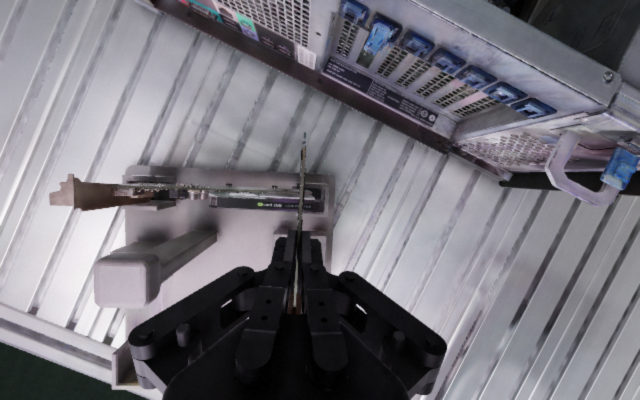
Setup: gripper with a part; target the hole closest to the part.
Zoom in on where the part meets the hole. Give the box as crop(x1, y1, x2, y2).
crop(190, 150, 400, 360)
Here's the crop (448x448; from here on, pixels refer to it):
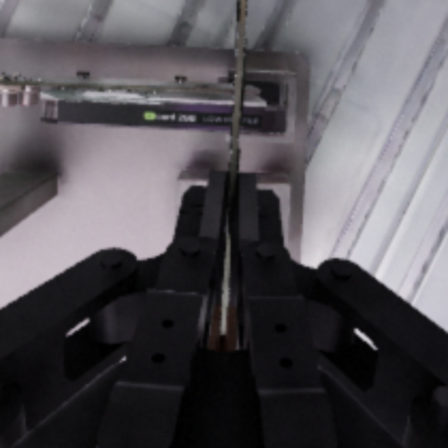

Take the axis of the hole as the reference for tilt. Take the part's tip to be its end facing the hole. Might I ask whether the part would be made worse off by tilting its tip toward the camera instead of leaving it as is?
No

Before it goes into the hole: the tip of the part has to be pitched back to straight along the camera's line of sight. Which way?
Toward the lens

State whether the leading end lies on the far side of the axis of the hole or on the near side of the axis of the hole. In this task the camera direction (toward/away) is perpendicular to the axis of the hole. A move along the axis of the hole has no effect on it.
near side

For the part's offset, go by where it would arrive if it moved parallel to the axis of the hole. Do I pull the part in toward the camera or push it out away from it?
Push it out away from the camera, 6.0 mm.
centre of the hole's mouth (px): (222, 336)
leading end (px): (224, 297)
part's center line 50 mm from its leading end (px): (230, 210)
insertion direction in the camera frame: [-0.07, 0.93, 0.36]
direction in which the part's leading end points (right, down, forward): [-0.09, 0.77, 0.63]
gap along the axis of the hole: 2.36 cm
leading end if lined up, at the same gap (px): (224, 288)
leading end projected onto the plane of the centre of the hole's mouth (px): (222, 347)
